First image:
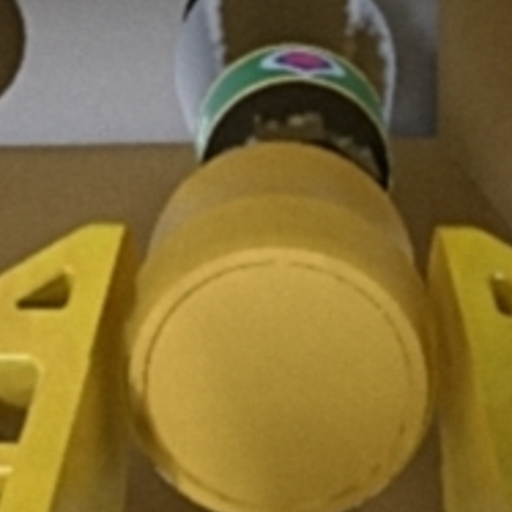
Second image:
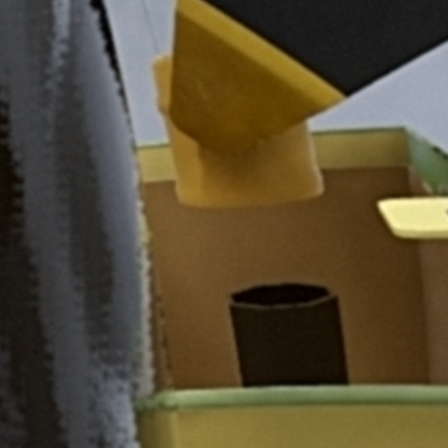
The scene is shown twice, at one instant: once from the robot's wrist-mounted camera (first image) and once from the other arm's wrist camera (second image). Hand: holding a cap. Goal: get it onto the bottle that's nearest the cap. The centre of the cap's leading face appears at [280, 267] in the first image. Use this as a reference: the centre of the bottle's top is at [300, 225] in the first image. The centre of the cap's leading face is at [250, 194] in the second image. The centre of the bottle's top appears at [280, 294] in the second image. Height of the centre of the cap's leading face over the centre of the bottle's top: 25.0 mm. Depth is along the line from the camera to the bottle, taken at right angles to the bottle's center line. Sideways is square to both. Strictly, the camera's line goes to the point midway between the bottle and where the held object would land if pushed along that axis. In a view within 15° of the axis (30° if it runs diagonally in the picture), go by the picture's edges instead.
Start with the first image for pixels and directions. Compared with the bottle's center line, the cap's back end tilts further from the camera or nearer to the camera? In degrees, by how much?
0.7° further
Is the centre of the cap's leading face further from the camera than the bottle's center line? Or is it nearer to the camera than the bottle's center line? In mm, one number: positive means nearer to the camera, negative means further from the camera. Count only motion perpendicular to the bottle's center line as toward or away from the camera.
2.7
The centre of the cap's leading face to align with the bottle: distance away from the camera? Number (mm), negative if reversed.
2.7
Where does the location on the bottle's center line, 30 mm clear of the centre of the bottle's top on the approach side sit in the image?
[307, 299]
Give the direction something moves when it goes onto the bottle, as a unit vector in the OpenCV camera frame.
[0.01, -0.18, 0.98]
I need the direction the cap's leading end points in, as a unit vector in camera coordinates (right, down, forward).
[0.03, -0.19, 0.98]
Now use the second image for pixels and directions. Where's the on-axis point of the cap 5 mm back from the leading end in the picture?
[246, 173]
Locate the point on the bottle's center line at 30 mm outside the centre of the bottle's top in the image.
[257, 170]
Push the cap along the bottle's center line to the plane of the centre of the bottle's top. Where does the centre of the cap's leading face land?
[270, 298]
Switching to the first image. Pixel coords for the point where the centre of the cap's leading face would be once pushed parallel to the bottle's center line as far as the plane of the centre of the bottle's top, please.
[278, 210]
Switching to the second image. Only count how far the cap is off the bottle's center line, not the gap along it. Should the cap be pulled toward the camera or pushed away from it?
pushed
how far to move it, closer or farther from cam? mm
farther, 3.3 mm
